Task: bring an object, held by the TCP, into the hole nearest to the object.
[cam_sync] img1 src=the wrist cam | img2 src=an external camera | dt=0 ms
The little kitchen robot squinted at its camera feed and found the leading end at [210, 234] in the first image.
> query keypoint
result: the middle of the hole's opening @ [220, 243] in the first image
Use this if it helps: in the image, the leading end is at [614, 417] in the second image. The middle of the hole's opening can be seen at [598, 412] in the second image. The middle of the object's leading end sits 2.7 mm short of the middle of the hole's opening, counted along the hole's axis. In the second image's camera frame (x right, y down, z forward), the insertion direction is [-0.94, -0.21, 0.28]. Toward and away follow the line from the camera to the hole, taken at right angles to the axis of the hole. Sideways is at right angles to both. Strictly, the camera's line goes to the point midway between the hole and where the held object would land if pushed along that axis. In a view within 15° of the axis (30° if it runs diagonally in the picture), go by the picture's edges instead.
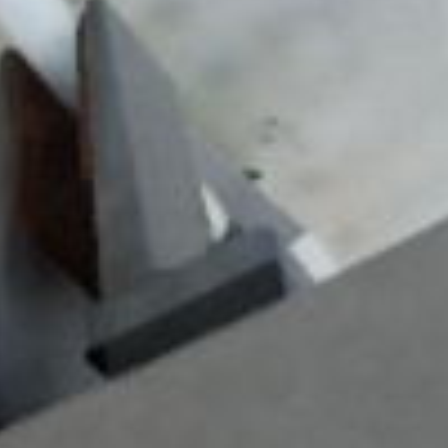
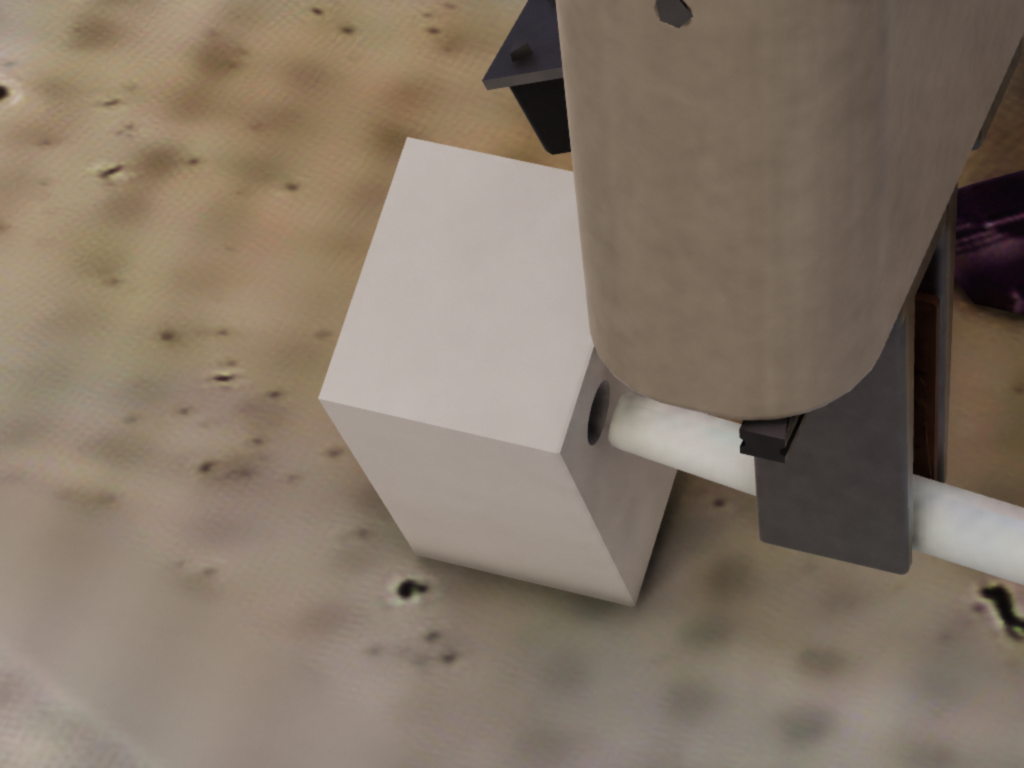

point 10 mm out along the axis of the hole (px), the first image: [195, 215]
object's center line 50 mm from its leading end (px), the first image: [68, 61]
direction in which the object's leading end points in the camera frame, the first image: [0.57, 0.68, 0.47]
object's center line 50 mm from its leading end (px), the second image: [885, 501]
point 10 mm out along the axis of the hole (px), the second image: [652, 424]
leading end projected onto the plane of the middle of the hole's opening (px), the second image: [600, 414]
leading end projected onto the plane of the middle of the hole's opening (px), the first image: [216, 241]

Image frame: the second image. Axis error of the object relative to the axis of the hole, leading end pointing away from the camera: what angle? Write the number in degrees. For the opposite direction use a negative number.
-5

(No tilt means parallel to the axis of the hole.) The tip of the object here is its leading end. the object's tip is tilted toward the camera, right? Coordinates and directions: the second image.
yes

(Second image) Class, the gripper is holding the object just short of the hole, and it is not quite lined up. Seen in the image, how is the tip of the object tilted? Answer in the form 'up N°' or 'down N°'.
up 4°

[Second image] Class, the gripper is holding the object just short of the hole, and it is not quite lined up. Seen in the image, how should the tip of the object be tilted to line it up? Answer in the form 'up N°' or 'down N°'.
down 4°

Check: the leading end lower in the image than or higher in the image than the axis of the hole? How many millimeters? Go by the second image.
0 mm

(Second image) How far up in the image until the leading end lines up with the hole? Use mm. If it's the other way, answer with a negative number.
0

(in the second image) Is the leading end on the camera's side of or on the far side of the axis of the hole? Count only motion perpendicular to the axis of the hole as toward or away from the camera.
far side
